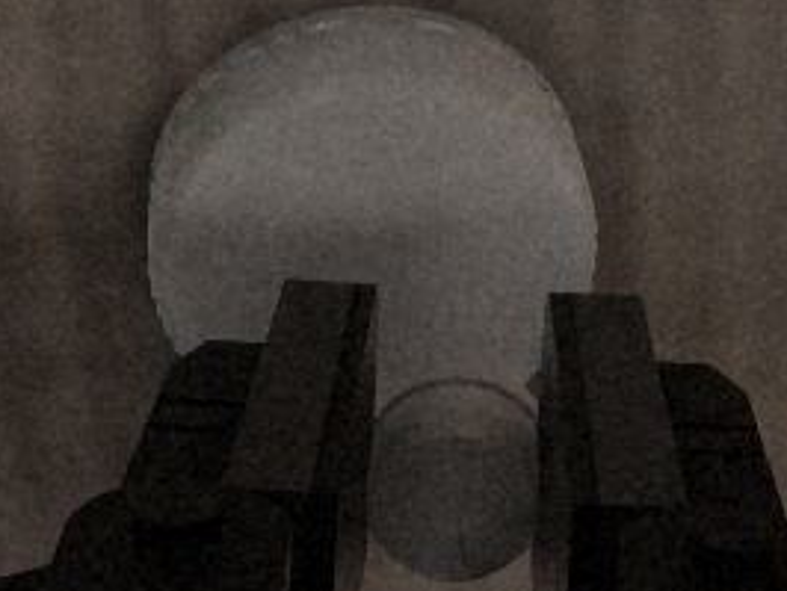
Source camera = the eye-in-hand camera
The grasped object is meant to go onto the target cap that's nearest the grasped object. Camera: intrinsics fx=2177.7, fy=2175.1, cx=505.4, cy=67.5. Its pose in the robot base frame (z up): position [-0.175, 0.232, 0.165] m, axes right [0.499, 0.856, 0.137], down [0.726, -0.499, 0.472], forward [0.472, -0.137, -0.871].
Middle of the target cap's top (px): [377, 273]
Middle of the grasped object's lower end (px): [457, 444]
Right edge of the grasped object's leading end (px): [549, 433]
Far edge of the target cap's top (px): [408, 445]
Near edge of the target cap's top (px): [343, 82]
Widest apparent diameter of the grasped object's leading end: 185 px
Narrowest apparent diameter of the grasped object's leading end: 162 px
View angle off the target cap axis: 34.0°
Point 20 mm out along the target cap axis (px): [400, 418]
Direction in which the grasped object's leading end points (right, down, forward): [0.01, -0.30, 0.95]
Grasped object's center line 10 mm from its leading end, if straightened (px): [473, 530]
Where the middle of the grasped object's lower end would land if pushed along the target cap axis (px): [428, 290]
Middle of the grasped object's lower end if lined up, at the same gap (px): [401, 426]

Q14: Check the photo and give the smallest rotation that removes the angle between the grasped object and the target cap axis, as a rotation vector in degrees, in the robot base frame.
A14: [-2, 14, 0]

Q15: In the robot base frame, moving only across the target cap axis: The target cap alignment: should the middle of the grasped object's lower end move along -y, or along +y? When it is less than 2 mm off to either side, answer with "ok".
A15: -y

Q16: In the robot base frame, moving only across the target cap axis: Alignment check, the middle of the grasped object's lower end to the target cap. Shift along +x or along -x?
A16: -x

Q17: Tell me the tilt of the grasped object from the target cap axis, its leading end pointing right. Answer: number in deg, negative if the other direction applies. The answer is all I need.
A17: 6.9

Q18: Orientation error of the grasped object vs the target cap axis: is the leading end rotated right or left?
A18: Right

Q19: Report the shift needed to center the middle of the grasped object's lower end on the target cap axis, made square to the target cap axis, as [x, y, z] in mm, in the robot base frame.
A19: [-4.0, -2.6, 0.0]

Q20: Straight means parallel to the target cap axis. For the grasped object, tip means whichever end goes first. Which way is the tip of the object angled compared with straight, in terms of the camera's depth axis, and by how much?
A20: Away from the camera, 12.0°

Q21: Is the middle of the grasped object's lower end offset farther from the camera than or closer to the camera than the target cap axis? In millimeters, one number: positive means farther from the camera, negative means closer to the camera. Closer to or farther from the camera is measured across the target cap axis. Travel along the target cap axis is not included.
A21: 2.7

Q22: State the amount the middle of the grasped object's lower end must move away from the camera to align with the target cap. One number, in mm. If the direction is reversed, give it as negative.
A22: -2.7
